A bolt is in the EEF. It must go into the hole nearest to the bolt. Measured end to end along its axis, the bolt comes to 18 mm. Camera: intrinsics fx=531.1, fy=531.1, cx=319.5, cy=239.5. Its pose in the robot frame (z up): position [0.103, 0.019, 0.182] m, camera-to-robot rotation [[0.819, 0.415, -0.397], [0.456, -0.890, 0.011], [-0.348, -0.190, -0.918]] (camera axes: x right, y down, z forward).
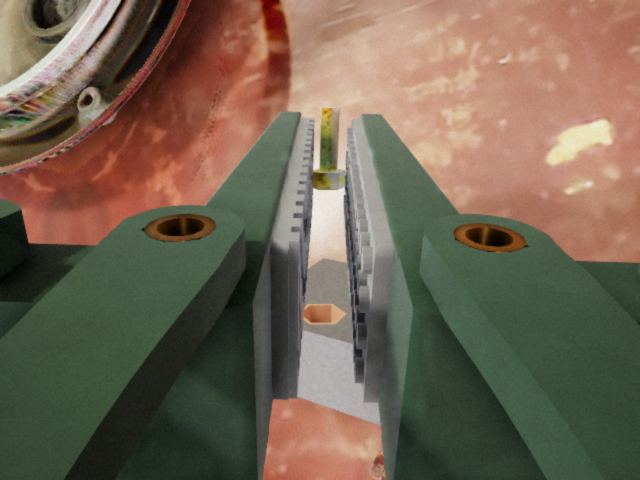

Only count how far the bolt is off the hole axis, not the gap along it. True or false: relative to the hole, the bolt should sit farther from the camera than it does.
False

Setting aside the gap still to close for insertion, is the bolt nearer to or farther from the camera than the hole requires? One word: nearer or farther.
farther

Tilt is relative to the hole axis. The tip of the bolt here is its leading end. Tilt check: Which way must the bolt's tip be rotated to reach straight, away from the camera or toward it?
The tip must be rotated 5° away from the camera.

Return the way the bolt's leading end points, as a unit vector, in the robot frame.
[0.31, -0.85, -0.44]

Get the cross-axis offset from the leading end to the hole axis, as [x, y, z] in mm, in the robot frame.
[0.1, -1.9, 3.1]

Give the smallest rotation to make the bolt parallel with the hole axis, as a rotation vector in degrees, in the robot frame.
[4, 2, -2]

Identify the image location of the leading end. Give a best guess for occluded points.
[327, 187]

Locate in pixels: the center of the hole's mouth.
[321, 313]

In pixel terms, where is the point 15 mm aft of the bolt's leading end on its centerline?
[327, 119]

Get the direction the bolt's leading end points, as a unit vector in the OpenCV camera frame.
[0.02, 0.96, 0.27]

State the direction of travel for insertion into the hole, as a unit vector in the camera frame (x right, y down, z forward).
[0.01, 0.94, 0.35]

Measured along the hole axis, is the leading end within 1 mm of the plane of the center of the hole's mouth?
no

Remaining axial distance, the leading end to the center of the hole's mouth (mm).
31 mm

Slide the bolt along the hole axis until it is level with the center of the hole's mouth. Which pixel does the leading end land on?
[329, 307]
